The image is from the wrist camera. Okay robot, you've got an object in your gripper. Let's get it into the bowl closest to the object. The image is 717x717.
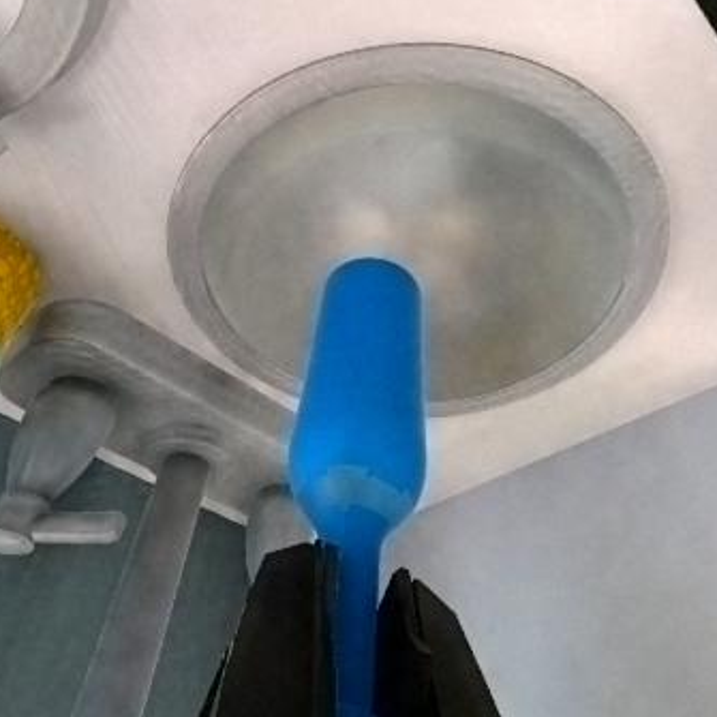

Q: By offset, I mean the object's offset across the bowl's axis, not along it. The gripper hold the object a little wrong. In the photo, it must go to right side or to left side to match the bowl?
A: Right side
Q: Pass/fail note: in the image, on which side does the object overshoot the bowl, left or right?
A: Left
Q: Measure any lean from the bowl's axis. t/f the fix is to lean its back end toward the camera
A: false
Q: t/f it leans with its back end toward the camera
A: true
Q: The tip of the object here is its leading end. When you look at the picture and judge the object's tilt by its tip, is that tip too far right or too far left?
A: The tip is too far right.
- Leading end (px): (372, 292)
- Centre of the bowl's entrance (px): (412, 278)
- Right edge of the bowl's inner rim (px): (629, 274)
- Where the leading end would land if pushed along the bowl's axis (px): (372, 276)
